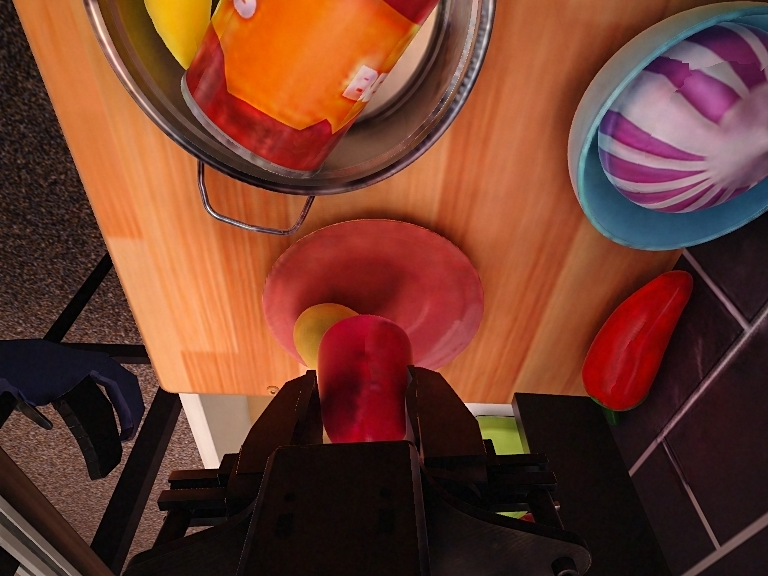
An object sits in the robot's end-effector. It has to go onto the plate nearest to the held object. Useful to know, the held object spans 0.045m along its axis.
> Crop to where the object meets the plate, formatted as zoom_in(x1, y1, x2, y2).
zoom_in(230, 130, 600, 500)
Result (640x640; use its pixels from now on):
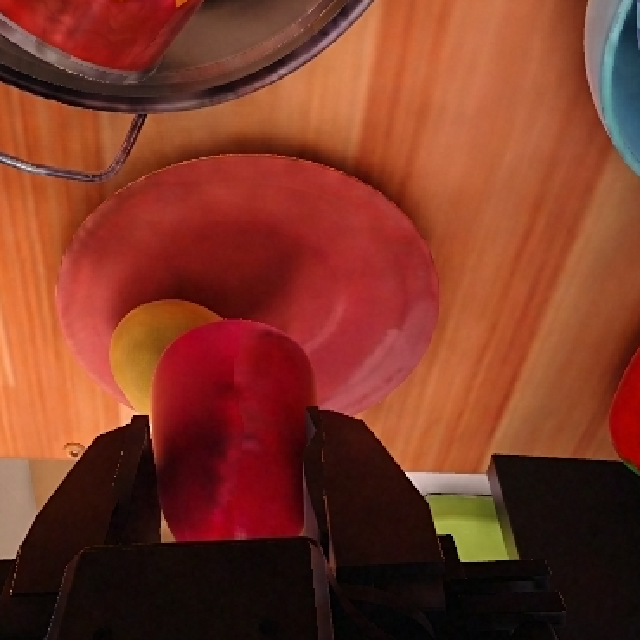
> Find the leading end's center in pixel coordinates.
(238, 382)
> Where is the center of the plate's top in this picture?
(248, 311)
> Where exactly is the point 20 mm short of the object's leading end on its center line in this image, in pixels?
(238, 453)
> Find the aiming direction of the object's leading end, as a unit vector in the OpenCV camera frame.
[-0.03, -0.63, 0.77]
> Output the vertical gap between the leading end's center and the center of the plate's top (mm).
28.1
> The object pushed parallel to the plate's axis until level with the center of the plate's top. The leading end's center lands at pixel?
(240, 299)
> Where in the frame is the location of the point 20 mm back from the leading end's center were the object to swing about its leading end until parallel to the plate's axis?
(236, 455)
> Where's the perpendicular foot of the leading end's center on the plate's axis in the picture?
(247, 395)
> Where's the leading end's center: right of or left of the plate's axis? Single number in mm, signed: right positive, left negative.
-2.2
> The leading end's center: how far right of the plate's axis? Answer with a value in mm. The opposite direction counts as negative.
-2.2
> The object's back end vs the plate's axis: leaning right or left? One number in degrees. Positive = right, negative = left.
+1
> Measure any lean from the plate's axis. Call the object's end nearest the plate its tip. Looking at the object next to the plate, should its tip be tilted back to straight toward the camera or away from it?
Its tip should be tilted back toward the camera.
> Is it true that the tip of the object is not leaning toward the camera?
Yes
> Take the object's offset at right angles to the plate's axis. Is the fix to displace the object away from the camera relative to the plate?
Yes
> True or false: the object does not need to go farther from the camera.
False
